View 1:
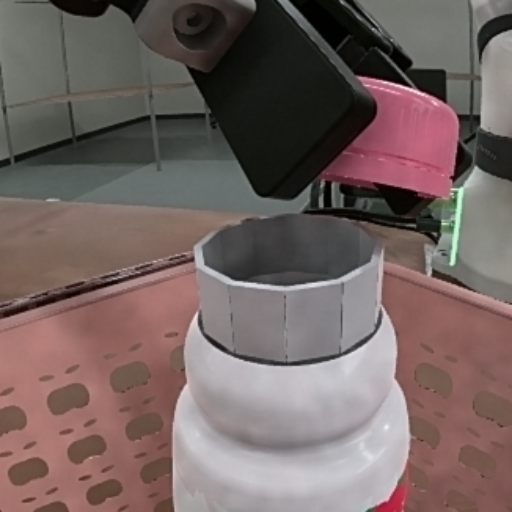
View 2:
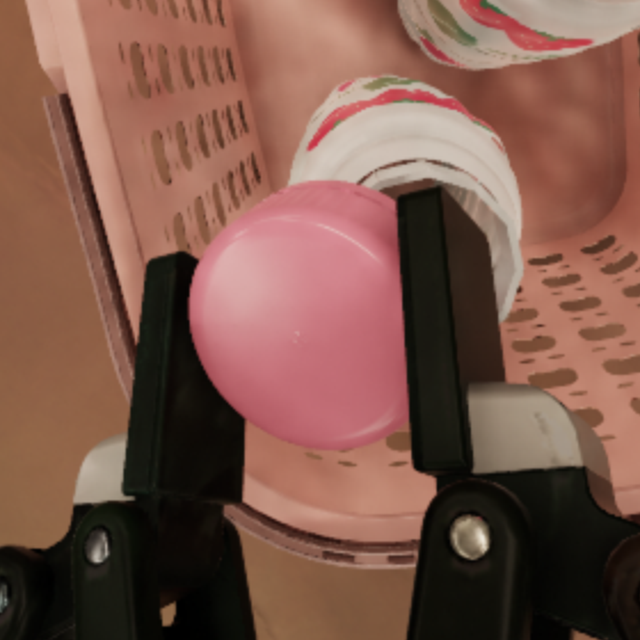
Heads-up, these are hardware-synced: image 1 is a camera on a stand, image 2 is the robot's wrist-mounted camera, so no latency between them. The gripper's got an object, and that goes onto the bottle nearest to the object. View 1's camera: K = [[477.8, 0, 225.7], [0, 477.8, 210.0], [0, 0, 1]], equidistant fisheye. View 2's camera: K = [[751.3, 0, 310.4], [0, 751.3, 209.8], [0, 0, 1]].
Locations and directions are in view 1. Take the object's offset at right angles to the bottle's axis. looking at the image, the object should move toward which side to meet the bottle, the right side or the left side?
the left side
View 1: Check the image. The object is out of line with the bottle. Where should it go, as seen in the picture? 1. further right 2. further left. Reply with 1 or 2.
2
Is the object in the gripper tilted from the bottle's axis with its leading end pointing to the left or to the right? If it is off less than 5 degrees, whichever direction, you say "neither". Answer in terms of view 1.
Left
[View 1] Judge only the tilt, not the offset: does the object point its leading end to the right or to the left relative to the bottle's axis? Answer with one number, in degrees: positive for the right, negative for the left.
-11
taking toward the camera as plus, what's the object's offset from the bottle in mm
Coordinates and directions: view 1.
-10.8 mm
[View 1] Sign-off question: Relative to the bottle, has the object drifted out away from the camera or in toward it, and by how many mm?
Out away from the camera, 10.8 mm
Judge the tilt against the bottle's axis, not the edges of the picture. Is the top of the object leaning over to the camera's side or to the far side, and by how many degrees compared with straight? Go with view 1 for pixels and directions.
To the far side, 17 degrees.
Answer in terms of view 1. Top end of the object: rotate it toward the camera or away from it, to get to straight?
Toward
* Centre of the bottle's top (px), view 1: (288, 244)
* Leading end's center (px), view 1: (347, 181)
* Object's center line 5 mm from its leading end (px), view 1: (351, 155)
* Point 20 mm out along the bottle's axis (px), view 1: (284, 133)
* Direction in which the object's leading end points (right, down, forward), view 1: [-0.17, 0.98, 0.07]
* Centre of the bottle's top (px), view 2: (424, 267)
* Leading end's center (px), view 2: (336, 296)
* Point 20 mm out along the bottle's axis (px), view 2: (436, 300)
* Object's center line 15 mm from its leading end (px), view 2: (303, 336)
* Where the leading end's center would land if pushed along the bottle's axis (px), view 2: (337, 282)
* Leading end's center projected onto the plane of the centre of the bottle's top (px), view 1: (347, 223)
